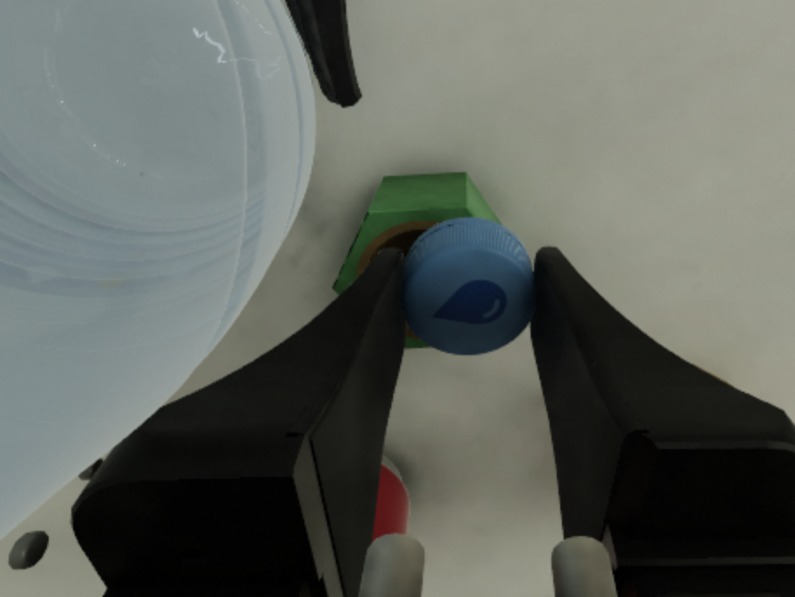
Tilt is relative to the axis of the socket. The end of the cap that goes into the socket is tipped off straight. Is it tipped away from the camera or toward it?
toward

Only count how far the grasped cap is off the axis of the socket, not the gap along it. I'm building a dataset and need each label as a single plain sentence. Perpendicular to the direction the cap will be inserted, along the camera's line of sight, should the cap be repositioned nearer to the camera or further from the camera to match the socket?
It should be repositioned further from the camera.

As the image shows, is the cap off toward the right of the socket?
Yes

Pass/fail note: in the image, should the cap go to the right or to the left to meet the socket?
To the left
